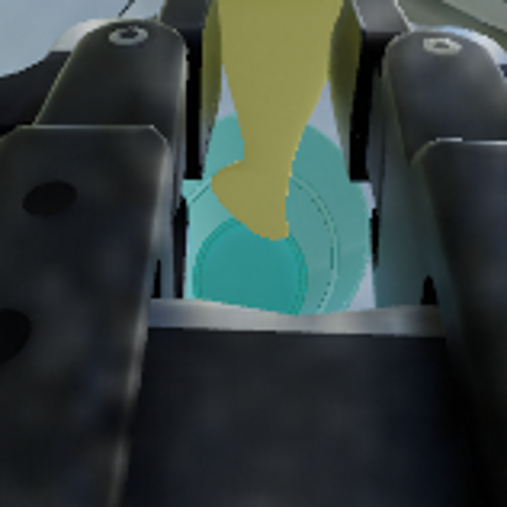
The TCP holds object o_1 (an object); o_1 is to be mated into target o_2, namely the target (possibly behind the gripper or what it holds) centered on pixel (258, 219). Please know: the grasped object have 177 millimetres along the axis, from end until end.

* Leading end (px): [271, 238]
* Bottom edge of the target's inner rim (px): [257, 351]
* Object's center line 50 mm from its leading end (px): [277, 202]
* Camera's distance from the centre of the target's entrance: 25.9 cm
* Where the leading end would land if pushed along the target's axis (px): [271, 241]
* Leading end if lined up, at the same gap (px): [258, 216]

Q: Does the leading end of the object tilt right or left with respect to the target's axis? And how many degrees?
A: Right, 1°

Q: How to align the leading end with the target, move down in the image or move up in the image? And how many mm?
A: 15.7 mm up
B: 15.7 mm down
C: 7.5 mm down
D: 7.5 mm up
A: D
